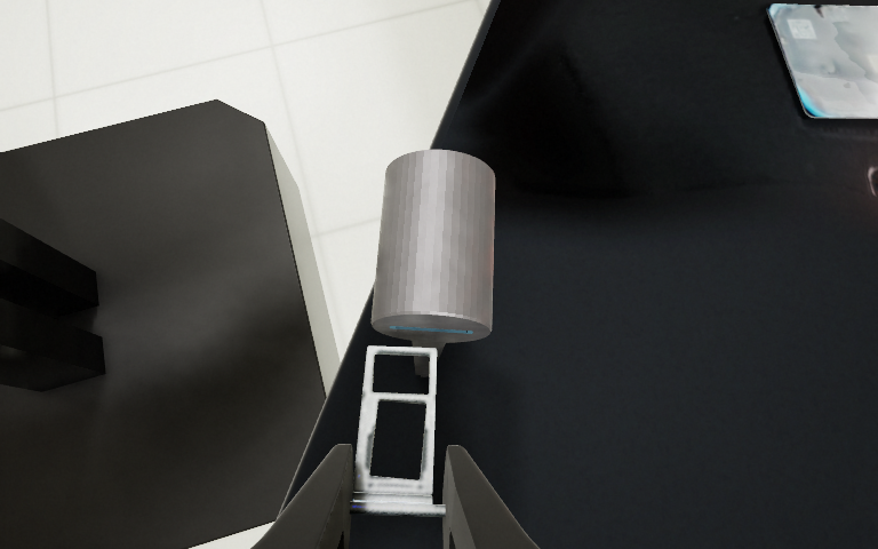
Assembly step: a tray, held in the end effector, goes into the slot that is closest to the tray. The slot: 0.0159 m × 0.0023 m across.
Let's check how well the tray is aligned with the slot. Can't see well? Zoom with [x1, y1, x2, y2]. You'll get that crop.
[230, 260, 500, 530]
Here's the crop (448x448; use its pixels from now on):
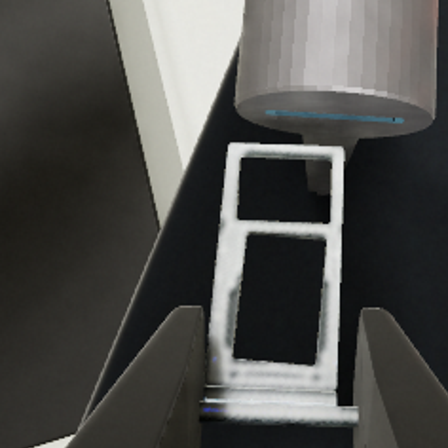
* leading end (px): (286, 145)
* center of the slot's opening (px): (334, 116)
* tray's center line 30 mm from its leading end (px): (272, 398)
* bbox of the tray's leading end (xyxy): [228, 140, 344, 149]
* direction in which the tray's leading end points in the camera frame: [0.02, -0.89, 0.45]
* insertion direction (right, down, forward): [0.05, -0.94, 0.33]
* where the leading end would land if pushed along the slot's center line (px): (289, 108)
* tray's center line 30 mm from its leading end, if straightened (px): (267, 399)

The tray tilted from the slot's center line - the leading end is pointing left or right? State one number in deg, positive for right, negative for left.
-1

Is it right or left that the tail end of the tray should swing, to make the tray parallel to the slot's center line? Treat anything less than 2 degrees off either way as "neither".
neither

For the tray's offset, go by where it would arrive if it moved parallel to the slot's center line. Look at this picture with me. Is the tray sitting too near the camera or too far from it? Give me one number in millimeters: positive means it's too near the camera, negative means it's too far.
+3.1 mm

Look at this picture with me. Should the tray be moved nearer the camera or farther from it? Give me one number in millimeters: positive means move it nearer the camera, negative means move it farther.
-3.1 mm

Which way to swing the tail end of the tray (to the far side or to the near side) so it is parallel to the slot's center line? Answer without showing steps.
far side
